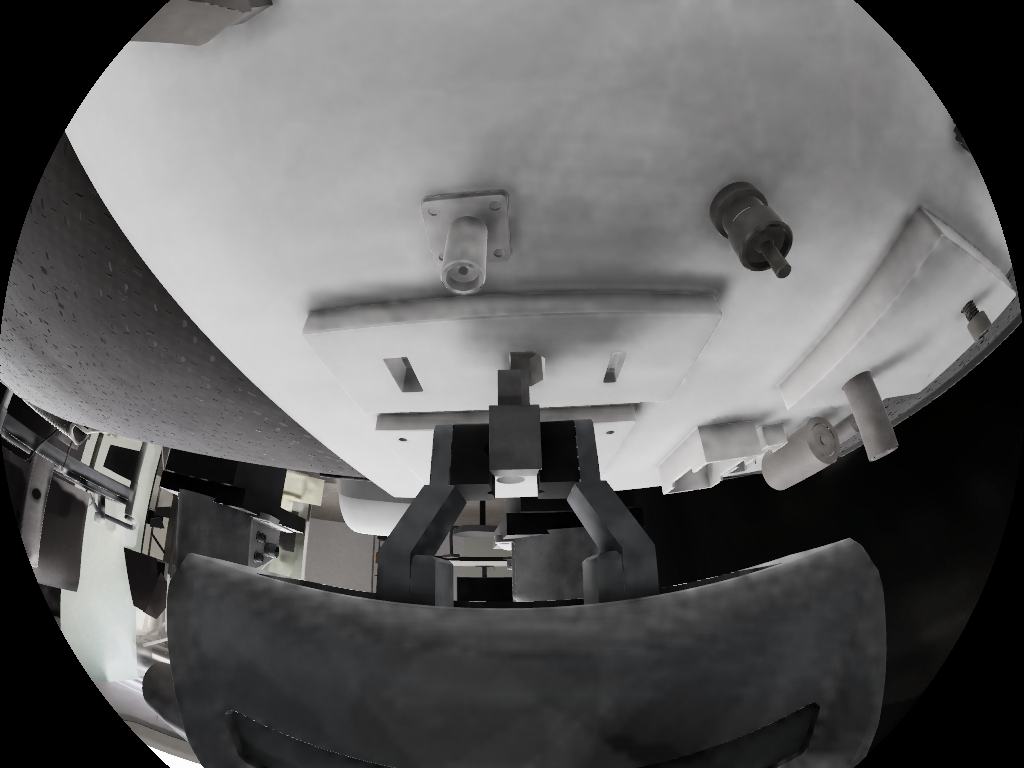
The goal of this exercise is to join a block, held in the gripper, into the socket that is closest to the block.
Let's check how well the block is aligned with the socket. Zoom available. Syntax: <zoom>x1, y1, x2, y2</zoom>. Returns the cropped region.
<zoom>410, 320, 640, 550</zoom>
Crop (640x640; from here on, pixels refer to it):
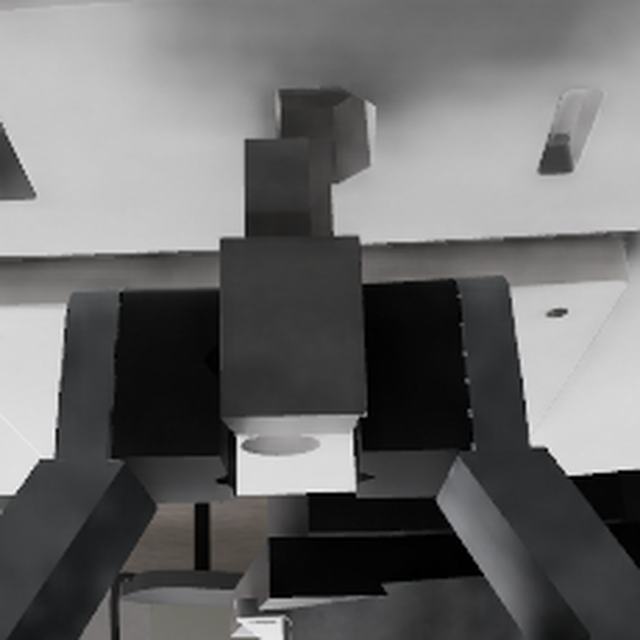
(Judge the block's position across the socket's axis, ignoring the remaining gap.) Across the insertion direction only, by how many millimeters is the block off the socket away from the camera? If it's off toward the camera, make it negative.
-3.3 mm
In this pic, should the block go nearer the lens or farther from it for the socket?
Farther
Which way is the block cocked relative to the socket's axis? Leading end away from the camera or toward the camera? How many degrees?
11.8° toward
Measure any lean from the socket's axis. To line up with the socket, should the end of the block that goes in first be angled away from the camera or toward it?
away
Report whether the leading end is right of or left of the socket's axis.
Left
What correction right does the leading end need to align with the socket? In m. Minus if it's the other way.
0.0040
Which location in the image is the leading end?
(287, 168)
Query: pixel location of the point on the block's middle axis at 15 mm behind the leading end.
(290, 314)
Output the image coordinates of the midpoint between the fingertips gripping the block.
(290, 296)
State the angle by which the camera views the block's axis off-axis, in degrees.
70.1
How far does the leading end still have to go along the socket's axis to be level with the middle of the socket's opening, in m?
0.0052 m
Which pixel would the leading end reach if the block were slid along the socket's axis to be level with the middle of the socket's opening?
(285, 125)
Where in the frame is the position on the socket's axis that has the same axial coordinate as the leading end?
(327, 183)
